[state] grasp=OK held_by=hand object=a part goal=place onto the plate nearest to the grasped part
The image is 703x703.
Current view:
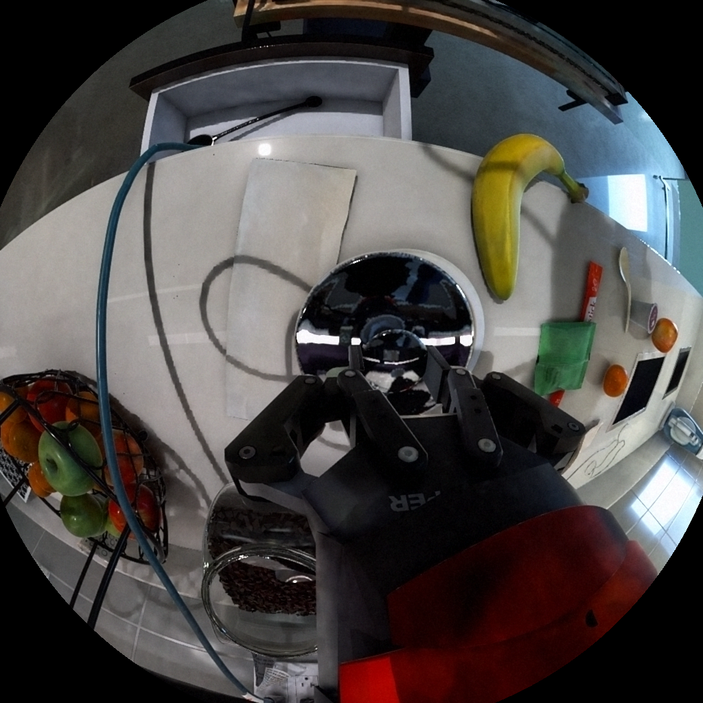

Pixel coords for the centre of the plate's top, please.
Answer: (406, 345)
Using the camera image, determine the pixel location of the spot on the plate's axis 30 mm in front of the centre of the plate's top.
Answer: (418, 361)
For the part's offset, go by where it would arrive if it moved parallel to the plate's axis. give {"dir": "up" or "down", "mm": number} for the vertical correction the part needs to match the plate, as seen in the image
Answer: {"dir": "down", "mm": 8.4}
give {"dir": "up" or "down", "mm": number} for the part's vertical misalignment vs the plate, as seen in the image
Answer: {"dir": "up", "mm": 8.4}
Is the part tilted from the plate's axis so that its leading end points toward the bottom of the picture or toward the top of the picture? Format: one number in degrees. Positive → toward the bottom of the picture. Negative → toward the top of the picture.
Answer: -1
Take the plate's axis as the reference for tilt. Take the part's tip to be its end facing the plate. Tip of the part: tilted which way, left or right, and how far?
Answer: 5° to the right
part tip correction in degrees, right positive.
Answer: -5
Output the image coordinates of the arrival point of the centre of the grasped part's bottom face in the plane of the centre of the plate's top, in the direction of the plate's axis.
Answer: (383, 336)
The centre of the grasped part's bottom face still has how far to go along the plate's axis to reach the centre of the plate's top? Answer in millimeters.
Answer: 6.1 mm
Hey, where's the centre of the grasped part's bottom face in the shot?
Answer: (384, 339)
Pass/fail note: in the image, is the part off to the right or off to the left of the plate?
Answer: Off to the left
